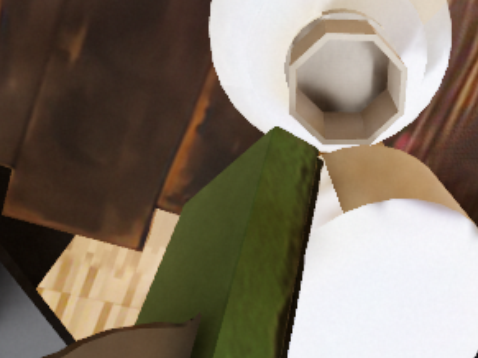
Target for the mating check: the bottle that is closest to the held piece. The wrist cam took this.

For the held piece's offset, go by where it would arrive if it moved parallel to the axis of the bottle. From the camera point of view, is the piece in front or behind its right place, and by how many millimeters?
Behind, 14.8 mm

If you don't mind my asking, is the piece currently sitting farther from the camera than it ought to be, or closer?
farther

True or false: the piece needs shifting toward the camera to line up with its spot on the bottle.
True

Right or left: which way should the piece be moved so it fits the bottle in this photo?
right

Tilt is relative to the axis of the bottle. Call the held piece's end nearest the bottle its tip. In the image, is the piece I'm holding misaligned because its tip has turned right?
No

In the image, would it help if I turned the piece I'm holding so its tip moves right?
Yes

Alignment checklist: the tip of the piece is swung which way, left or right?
left
